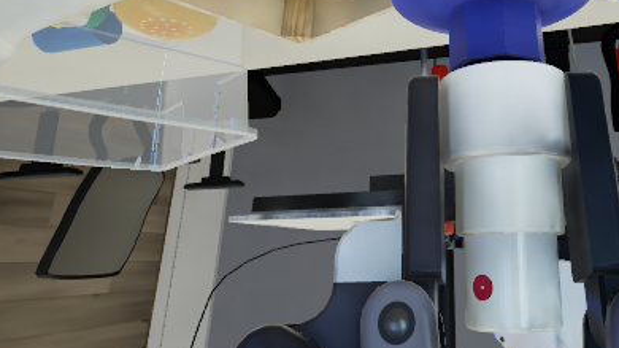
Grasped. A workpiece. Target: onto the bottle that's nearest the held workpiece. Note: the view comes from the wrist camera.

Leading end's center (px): [502, 82]
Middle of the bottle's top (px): [498, 70]
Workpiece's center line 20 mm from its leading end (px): [508, 176]
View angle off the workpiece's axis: 71°
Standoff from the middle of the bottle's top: 5.3 mm
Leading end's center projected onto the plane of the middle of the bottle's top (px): [500, 59]
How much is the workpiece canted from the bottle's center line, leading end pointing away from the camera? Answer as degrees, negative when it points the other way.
1
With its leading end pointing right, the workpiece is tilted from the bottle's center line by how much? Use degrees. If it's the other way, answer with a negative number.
0
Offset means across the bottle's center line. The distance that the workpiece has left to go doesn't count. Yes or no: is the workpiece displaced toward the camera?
Yes
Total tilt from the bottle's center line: 1°
